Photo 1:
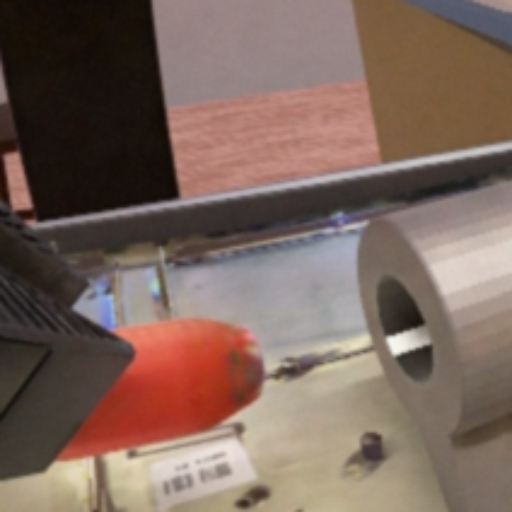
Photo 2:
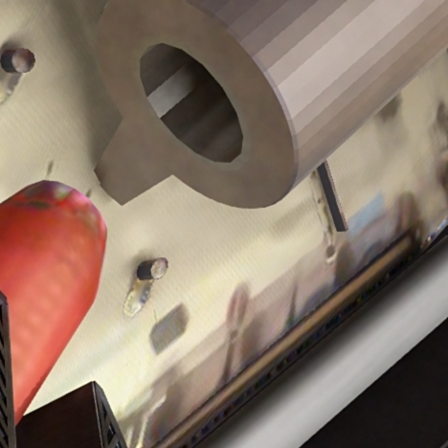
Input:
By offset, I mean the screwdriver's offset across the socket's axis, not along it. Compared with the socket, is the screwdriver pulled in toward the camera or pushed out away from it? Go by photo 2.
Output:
Pulled in
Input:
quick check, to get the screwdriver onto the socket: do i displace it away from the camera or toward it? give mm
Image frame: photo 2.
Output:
away from the camera, 3.6 mm
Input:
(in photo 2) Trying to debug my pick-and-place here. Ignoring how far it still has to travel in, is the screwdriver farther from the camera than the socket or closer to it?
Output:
Closer
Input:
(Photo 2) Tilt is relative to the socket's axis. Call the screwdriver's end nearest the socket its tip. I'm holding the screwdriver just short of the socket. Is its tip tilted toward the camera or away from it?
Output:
Away from the camera.
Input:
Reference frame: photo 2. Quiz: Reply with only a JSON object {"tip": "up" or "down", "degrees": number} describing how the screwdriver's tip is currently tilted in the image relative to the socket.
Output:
{"tip": "up", "degrees": 14}
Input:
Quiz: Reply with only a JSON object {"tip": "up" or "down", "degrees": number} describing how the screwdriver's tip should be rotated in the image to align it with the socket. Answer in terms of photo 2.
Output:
{"tip": "down", "degrees": 14}
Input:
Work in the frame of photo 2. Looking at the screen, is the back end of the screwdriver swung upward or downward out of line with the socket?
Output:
downward
